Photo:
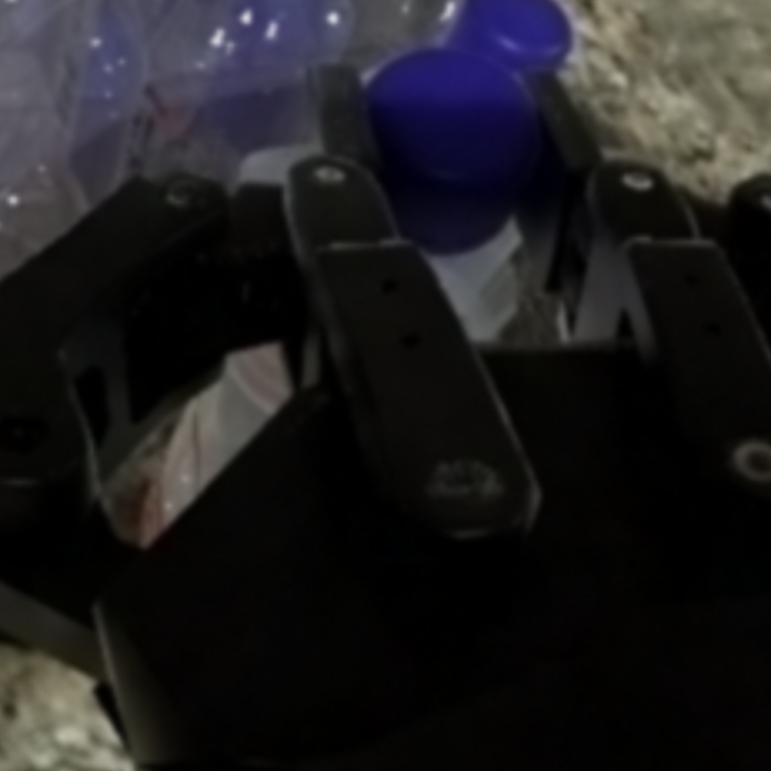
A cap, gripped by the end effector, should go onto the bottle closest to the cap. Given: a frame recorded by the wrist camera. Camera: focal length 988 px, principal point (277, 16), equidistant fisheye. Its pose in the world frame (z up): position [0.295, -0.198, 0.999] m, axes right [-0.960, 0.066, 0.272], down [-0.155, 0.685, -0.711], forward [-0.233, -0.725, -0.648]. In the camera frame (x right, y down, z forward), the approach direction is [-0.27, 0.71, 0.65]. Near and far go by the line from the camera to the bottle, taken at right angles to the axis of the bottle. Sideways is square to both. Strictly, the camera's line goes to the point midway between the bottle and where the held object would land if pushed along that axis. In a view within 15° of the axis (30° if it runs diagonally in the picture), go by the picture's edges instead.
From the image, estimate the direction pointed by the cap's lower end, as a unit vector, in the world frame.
[-0.23, -0.03, -0.97]
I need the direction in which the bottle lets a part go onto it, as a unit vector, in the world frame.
[0.00, 0.00, -1.00]
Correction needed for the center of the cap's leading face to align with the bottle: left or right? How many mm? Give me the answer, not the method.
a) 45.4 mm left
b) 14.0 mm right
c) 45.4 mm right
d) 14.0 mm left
b
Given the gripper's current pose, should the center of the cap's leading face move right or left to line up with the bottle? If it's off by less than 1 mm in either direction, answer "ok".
right
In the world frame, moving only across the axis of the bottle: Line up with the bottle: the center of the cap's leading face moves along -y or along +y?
+y
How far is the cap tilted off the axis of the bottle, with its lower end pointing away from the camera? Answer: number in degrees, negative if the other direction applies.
10
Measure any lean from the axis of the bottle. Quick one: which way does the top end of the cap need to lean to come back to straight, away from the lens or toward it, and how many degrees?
Away from the lens, 10°
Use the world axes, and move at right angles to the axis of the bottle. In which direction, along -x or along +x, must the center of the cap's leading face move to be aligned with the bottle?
-x
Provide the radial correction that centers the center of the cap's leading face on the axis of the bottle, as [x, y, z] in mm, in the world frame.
[-12.4, 6.9, 0.0]
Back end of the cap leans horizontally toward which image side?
Left
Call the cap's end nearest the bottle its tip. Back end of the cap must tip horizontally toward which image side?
Right
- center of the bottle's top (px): (462, 277)
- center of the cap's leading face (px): (432, 183)
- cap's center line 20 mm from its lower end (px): (454, 108)
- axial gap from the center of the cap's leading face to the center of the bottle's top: 17.5 mm
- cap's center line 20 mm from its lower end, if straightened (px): (480, 106)
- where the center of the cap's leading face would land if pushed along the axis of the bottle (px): (395, 241)
